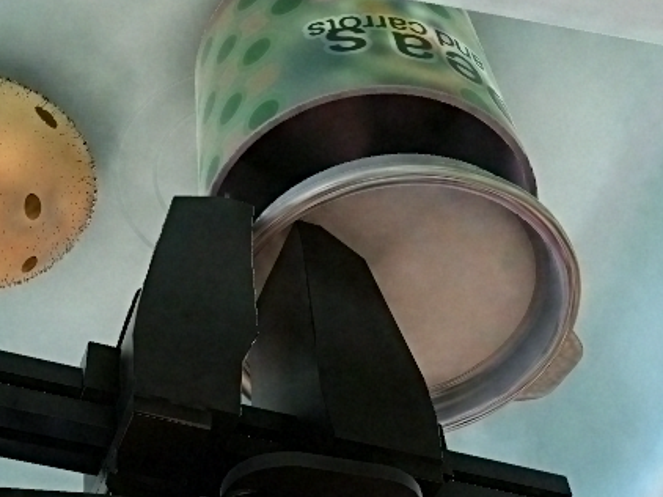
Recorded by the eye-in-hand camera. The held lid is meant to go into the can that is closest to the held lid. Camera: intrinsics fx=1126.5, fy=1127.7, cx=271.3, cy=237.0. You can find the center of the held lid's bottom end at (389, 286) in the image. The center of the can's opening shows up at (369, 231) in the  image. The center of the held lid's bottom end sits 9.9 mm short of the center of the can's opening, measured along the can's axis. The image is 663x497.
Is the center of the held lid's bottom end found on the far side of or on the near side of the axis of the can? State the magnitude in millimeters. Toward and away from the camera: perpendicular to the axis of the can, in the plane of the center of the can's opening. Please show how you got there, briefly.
Leading end at (389, 286), can at (369, 231)
Gap along the axis ≈ 9.9 mm
Pushed straight in, it lands at (381, 250)
Its miss has a component of 21.5 px to the far side
Scale that way ≈ 4.06 px/mm
Offset = 21.5 / 4.06 = 5.3 mm
Final answer: 5.3 mm to the far side
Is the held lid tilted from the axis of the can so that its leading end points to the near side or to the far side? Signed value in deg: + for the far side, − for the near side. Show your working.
If it were straight, the held lid would be seen about 43° from end-on
It's seen about 42° from end-on
Its back end leans 43 - 42 = 1° to the near side, so its leading end points to the far side
Final answer: 1
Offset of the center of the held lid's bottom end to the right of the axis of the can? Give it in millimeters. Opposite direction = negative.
1.3
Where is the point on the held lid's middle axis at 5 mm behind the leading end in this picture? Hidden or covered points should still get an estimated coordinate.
(393, 304)
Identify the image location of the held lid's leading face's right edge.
(550, 252)
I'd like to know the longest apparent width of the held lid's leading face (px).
324
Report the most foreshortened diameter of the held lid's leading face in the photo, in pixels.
241
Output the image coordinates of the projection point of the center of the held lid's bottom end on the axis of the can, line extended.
(377, 266)
